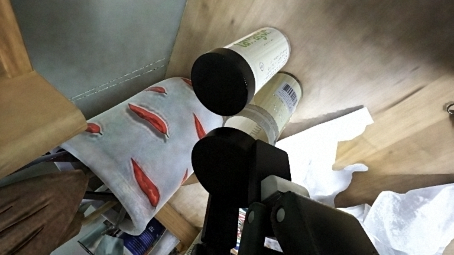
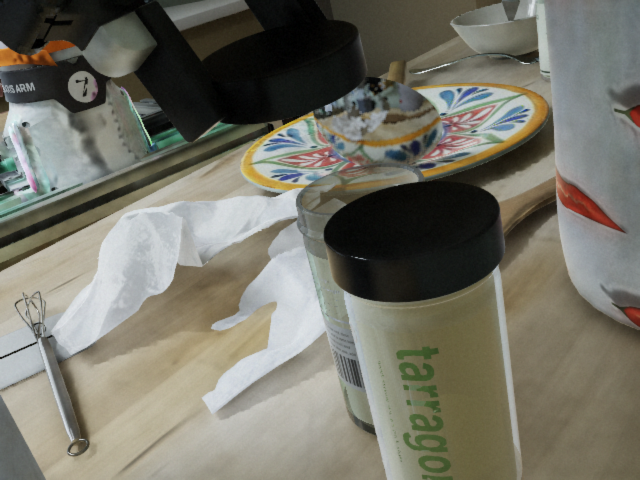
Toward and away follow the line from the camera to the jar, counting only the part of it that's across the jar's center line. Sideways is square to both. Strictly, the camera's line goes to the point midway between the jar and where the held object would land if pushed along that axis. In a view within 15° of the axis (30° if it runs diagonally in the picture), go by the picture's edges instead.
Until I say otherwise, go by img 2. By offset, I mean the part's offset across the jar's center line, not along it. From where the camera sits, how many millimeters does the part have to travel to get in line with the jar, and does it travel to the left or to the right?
16 mm, to the right
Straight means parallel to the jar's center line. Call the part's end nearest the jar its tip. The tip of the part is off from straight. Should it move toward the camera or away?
toward
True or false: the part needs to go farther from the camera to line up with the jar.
True
